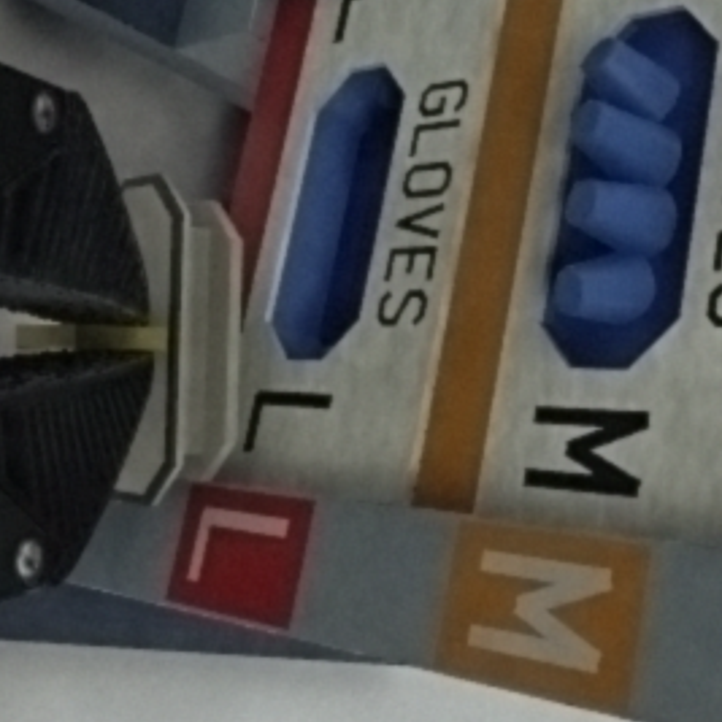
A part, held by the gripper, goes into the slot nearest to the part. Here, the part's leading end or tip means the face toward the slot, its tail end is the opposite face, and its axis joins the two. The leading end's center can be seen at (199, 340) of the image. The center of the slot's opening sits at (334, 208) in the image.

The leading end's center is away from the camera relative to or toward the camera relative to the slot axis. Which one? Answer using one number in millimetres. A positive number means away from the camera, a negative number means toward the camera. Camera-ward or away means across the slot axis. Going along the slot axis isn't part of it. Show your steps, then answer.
Leading end at (199, 340), slot at (334, 208)
Gap along the axis ≈ 11.1 mm
Pushed straight in, it lands at (247, 355)
Its miss has a component of 26.8 px away from the camera
Scale that way ≈ 3.3 px/mm
Offset = 26.8 / 3.3 = 8.1 mm
Answer: 8.1

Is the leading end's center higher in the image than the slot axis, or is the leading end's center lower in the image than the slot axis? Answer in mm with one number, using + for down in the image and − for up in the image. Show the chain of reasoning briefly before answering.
Leading end at (199, 340), slot at (334, 208)
Gap along the axis ≈ 11.1 mm
Pushed straight in, it lands at (247, 355)
Its miss has a component of 168.5 px down in the image
Scale that way ≈ 5.33 px/mm
Offset = 168.5 / 5.33 = 31.6 mm
Answer: 31.6

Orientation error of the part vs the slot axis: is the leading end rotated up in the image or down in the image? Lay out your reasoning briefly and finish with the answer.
Leading end at (199, 340)
20 mm back along its center line: (95, 337)
If it were straight, that would be at (101, 311)
The difference has a component of 27.1 px down in the image
At about 5.96 px/mm, that's 27.1 / 5.96 = 4.5 mm
Its tail end leans asin(4.5 / 20) = 13° that way, so its leading end points up in the image
Answer: up

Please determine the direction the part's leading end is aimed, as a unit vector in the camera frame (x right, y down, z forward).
[0.63, 0.04, 0.77]

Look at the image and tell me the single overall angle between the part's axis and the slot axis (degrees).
13°
